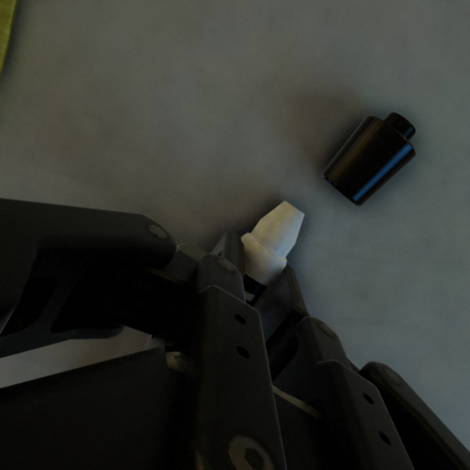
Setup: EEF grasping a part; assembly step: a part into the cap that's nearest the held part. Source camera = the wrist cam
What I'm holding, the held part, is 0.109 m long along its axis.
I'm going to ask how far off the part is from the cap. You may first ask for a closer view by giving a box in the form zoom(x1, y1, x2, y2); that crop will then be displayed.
zoom(210, 120, 390, 300)
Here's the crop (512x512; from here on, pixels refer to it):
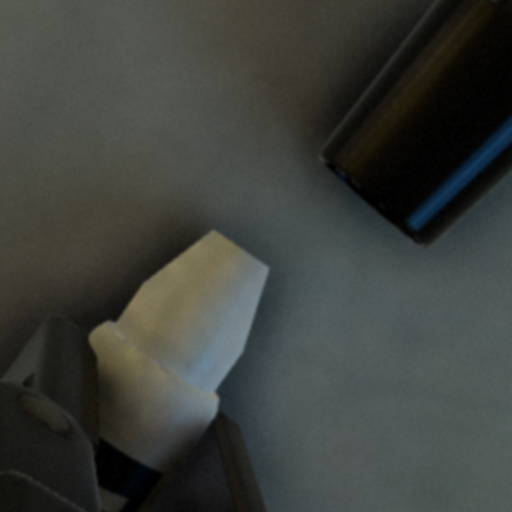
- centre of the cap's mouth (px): [371, 202]
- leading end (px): [241, 248]
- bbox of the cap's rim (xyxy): [322, 159, 421, 244]
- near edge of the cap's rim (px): [375, 200]
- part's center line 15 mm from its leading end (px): [169, 351]
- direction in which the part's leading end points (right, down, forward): [0.56, -0.82, -0.14]
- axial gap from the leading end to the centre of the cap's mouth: 14 mm
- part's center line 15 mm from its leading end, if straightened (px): [158, 341]
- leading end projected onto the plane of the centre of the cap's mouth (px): [321, 159]

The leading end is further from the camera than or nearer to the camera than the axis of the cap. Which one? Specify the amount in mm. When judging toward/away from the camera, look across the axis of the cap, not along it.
Hard to tell from this view: somewhere between 3 mm nearer and 10 mm further. A closer look or another angle would help.

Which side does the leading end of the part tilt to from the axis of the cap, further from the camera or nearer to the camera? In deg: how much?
2.7° further

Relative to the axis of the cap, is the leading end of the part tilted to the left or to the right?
left
